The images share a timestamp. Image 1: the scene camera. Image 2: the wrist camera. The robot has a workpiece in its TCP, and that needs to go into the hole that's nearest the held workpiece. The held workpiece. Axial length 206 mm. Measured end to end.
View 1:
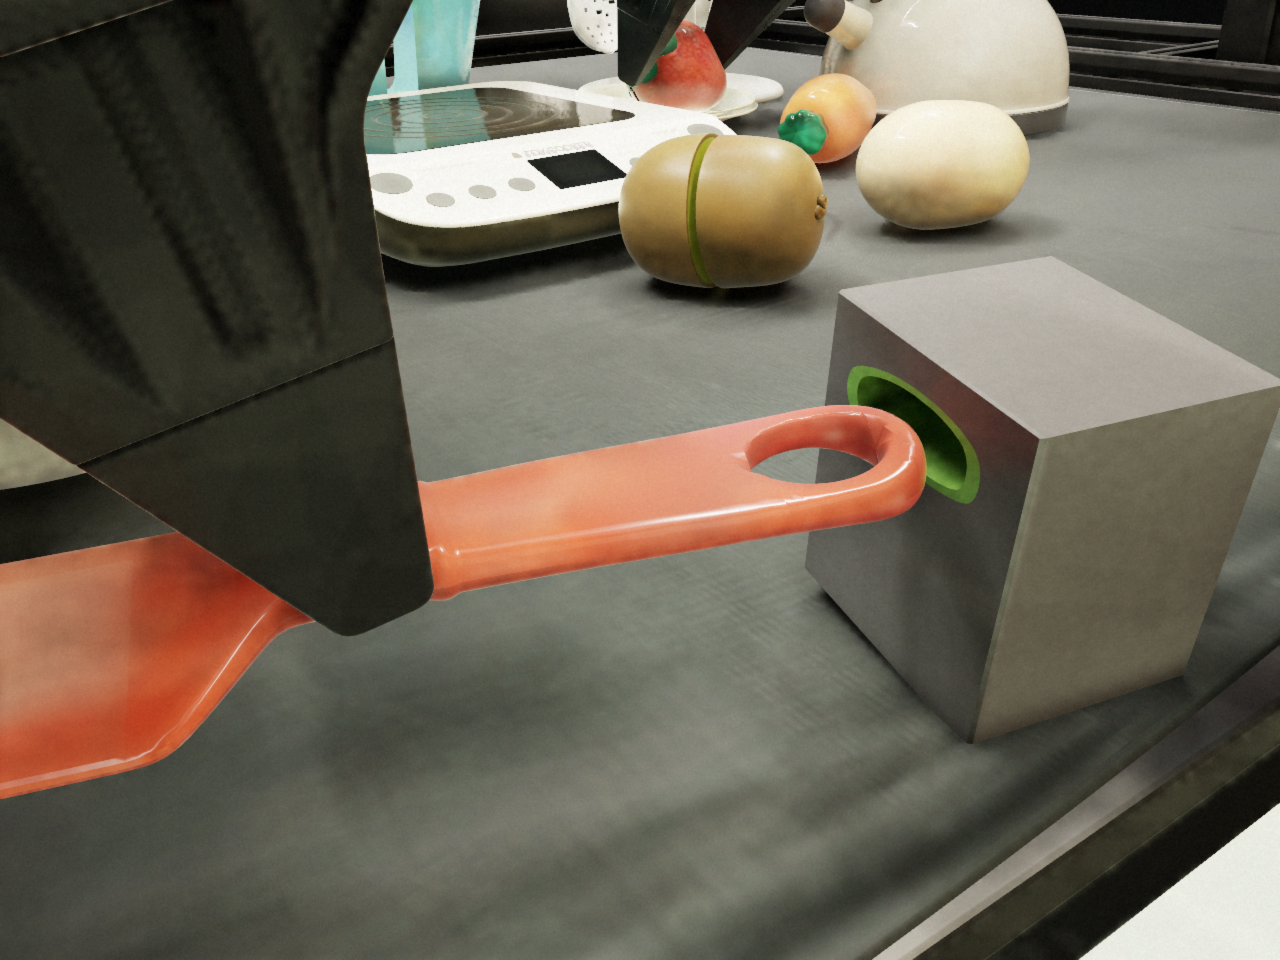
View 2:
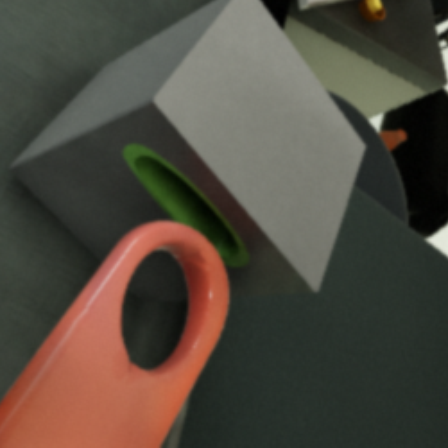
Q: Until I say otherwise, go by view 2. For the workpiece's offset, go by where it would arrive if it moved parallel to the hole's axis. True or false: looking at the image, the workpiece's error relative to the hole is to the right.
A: True
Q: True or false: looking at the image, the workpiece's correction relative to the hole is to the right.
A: False
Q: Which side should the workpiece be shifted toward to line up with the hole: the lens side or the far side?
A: the lens side
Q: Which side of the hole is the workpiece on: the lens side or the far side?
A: the far side
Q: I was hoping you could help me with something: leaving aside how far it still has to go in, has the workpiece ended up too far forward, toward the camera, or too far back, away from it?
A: back
